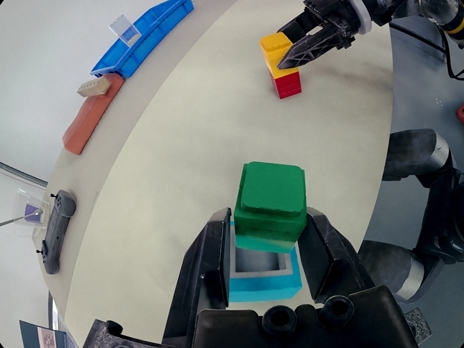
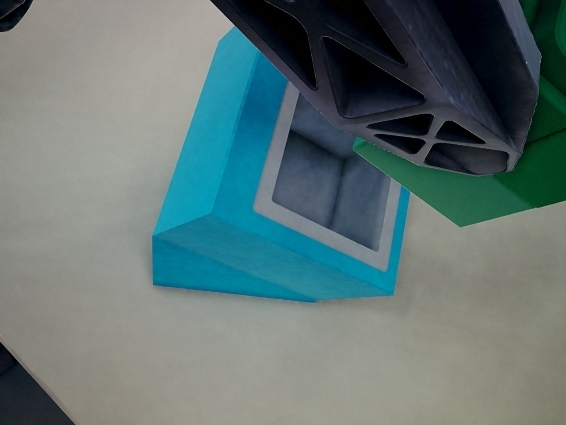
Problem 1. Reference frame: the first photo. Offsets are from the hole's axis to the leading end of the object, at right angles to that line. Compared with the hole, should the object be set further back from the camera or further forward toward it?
Further back
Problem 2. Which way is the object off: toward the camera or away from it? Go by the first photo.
Toward the camera, 1.5 mm.
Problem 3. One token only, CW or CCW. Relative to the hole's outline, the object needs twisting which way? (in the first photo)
CCW
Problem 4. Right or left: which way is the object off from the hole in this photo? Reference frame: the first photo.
It's off to the right.
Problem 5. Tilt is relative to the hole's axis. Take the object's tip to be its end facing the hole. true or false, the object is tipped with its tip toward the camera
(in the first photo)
false
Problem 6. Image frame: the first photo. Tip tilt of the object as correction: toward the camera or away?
As correction, the tip should be tilted 7° toward the camera.
